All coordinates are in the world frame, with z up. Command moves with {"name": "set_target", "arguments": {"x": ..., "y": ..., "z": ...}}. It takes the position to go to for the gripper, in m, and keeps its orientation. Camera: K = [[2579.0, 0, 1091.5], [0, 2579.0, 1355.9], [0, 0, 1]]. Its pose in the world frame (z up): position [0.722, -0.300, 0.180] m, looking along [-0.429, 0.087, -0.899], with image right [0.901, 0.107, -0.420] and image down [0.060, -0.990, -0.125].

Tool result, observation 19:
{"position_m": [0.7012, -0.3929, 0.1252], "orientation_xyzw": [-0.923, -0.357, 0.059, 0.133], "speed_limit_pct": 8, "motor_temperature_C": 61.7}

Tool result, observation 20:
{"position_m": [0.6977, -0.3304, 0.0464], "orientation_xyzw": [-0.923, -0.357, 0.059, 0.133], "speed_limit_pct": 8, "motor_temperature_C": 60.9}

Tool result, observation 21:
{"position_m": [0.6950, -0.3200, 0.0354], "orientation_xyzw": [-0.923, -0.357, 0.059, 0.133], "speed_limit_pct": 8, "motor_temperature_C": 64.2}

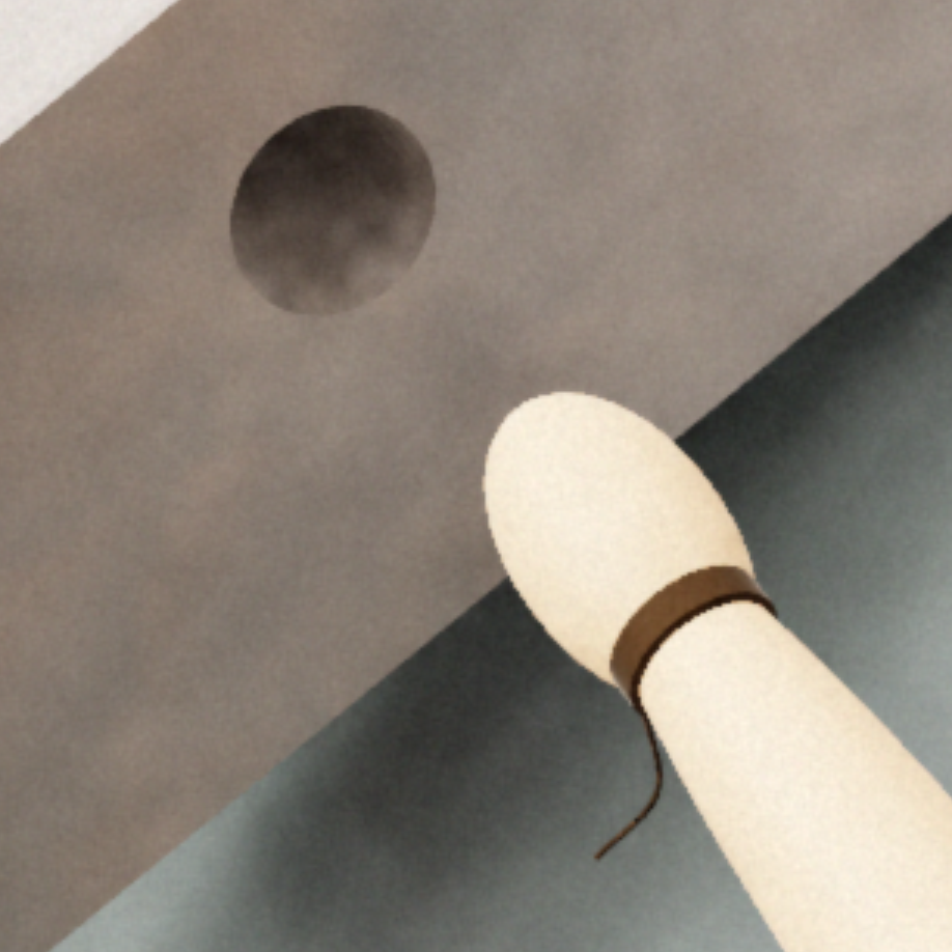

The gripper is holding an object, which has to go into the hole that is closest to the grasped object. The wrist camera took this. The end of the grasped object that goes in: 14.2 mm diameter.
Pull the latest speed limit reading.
8%
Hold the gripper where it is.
{"name": "set_target", "arguments": {"x": 0.6950, "y": -0.3200, "z": 0.0354}}
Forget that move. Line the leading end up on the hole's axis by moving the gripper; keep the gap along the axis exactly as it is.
{"name": "set_target", "arguments": {"x": 0.6950, "y": -0.3200, "z": 0.0374}}
